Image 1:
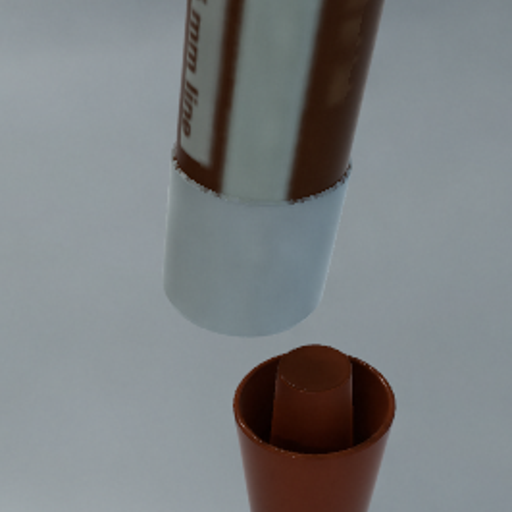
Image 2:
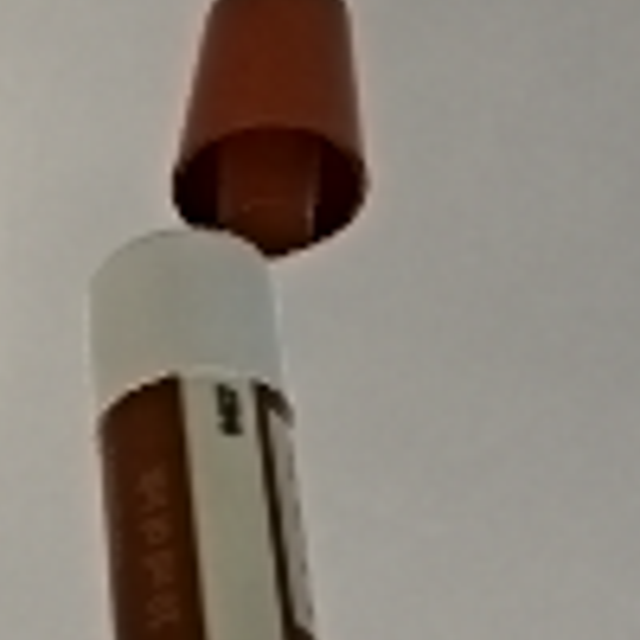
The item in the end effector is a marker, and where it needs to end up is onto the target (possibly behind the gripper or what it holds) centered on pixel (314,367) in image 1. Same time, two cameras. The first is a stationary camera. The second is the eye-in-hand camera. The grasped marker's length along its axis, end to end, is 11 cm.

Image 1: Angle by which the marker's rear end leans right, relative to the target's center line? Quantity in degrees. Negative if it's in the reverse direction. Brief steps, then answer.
Leading end at (240, 289)
20 mm back along its center line: (264, 124)
If it were straight, that would be at (235, 125)
The difference has a component of 29.1 px right
At about 10.52 px/mm, that's 29.1 / 10.52 = 2.8 mm
Its rear end leans asin(2.8 / 20) = 8° that way, so its leading end points left
Answer: 8

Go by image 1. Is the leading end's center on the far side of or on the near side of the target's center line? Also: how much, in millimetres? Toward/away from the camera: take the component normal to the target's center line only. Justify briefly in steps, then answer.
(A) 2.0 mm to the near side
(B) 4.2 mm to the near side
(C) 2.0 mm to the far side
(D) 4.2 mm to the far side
Image 1: leading end at (240, 289), target at (314, 367)
Image 2: leading end at (177, 287), target at (265, 232)
Let g be the gap along the axis, d the offset away from image 1's camera, and s the offset to the right in image 1
s ≈ -8.3 mm
In image 1 it looks 8.5 mm out along the axis: 0.74 g + 0.67 d + 0.03 s = 8.5
In image 2 it looks 5.1 mm out along the axis: 0.74 g - 0.67 d + 0.11 s = 5.1
Solving: g = 10.0 mm, d = 2.0 mm
Answer: C

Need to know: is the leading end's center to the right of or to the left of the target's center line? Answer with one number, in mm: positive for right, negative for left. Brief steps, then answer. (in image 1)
Leading end at (240, 289), target at (314, 367)
Gap along the axis ≈ 10.0 mm
Pushed straight on, it lands at (242, 356)
Its miss has a component of 71.8 px left
Scale that way ≈ 8.7 px/mm
Offset = 71.8 / 8.7 = 8.3 mm
Answer: -8.3
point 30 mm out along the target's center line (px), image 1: (324, 129)
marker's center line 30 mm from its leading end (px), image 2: (204, 553)
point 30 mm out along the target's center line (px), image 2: (251, 484)
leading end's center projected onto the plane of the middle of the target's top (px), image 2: (184, 208)
